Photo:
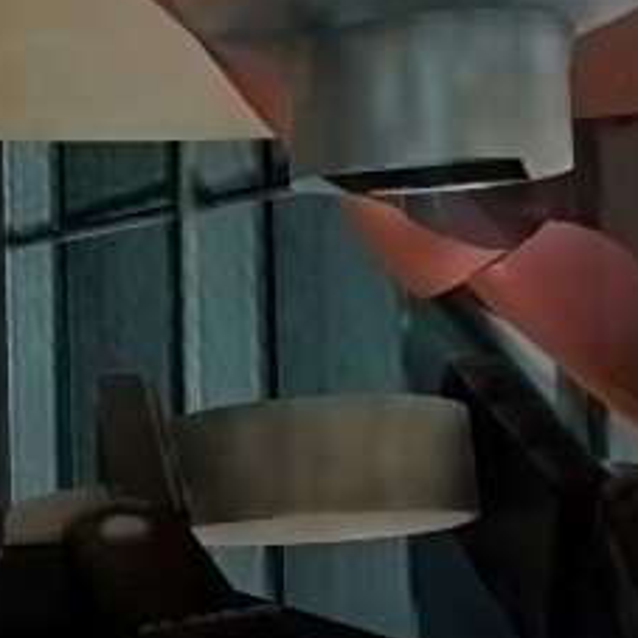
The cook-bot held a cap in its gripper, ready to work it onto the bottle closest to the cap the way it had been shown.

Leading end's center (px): [302, 425]
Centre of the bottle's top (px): [428, 177]
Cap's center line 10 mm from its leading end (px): [310, 507]
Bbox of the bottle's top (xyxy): [291, 157, 573, 194]
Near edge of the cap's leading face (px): [289, 397]
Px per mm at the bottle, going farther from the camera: 1.1
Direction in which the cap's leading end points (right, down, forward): [-0.05, -0.96, 0.27]

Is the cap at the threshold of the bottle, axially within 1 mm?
No
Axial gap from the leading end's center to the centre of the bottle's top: 0.0285 m
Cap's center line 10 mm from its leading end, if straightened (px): [305, 507]

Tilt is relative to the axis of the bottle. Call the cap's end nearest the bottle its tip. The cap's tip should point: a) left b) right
b

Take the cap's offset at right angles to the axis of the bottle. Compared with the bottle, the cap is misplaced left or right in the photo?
Left

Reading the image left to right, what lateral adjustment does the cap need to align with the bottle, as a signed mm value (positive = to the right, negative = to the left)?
+15.8 mm

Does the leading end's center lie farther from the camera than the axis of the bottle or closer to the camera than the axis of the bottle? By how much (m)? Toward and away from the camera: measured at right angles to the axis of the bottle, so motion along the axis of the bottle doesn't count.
Can't tell exactly from this view: somewhere between 0.0070 m farther and 0.0180 m farther. A closer look or another angle would help.

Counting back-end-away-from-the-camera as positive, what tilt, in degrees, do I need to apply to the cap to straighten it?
12.4 degrees
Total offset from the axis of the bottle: 0.0185 m
